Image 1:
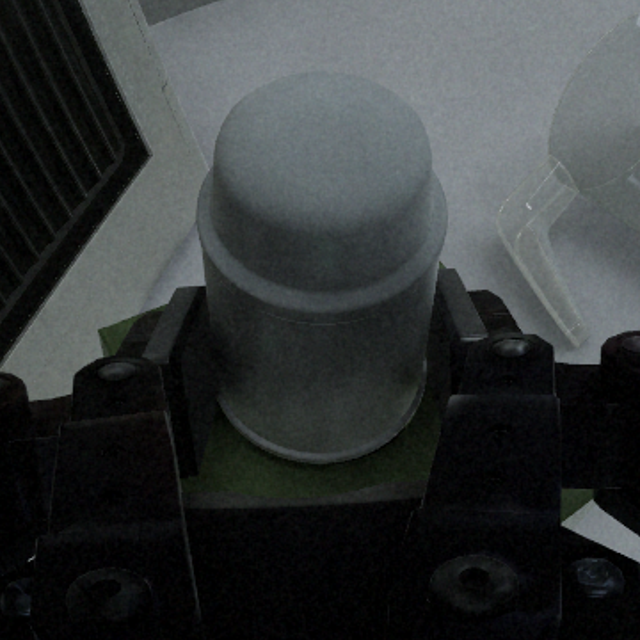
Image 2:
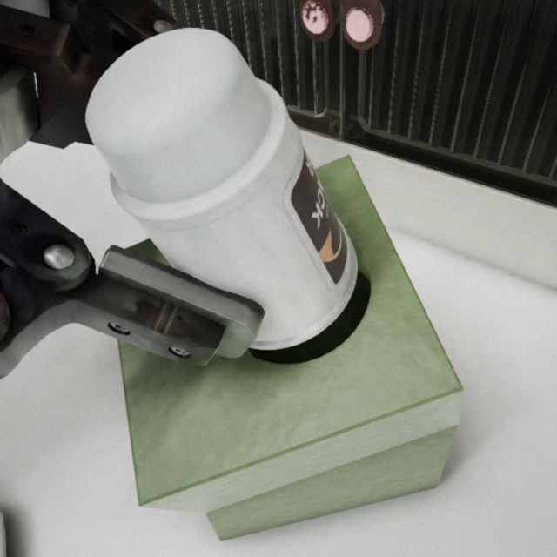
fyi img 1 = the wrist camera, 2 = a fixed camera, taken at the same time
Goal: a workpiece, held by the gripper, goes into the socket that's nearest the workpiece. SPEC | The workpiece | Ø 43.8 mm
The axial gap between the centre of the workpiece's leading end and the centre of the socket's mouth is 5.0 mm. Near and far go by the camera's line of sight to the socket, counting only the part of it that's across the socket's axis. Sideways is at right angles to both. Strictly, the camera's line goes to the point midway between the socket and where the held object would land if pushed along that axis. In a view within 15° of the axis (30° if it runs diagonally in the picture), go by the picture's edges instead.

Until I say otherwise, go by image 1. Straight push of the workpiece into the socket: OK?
No. Swing the workpiece's back end 3 degrees right and 6 degrees away from the camera, pivoting on its leading end. Move the workpiece 2.2 mm away from the camera. Then slide it straight in.
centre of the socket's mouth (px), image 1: (318, 370)
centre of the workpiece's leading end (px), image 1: (318, 366)
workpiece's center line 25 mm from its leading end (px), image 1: (321, 305)
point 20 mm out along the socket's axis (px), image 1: (327, 316)
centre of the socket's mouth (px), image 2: (292, 288)
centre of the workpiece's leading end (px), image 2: (281, 278)
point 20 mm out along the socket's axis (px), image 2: (272, 255)
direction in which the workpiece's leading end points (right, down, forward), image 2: [0.34, 0.50, 0.80]
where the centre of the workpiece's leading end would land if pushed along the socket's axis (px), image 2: (285, 286)
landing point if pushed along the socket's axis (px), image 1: (316, 378)

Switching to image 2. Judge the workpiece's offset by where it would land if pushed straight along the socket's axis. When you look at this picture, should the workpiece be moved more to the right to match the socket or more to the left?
right

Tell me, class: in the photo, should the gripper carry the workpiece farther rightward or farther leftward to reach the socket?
It should carry it farther rightward.

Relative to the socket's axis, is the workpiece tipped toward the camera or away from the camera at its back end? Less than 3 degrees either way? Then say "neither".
away

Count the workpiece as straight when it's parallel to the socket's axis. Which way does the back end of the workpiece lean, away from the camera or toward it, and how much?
Away from the camera, 6 degrees.
